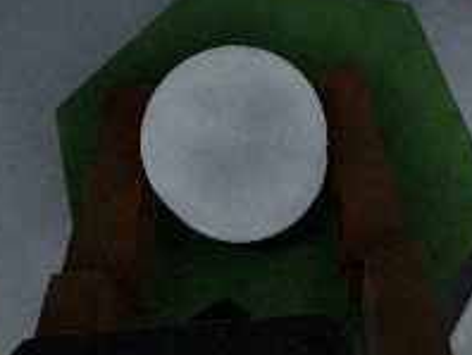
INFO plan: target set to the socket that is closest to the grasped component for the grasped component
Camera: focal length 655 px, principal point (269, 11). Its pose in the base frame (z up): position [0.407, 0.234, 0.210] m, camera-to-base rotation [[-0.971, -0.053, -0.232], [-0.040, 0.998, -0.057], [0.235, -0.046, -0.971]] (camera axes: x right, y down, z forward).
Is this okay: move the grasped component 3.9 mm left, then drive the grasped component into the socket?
No. That move goes the wrong way. Tilt the grasped component's tail end 4° up in the image, pivoting on its leading end. Move the grasped component 3.9 mm right. Then slide it straight in.

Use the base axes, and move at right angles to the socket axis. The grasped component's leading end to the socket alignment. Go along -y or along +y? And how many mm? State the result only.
-y, 1.3 mm

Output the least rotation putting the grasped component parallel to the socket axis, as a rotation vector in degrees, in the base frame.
[4, 1, -1]

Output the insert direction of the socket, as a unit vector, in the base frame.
[-0.30, 0.39, -0.87]

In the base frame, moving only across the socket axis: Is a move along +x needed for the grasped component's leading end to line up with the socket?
No

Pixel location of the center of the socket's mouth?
(266, 155)

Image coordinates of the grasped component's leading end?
(241, 151)

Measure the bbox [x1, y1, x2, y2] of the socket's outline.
[176, 70, 358, 251]

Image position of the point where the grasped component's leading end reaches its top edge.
(242, 69)

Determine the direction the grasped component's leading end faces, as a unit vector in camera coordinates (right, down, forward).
[0.05, 0.39, 0.92]

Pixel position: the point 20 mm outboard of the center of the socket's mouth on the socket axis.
(257, 124)

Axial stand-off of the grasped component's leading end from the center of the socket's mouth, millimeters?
Can't tell exactly from nearly end-on: probably 1 to 15 mm. A side view would help.

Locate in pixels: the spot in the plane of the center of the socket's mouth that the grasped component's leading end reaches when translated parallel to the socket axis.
(245, 162)

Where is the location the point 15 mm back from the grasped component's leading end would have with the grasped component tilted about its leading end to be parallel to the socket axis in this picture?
(231, 126)
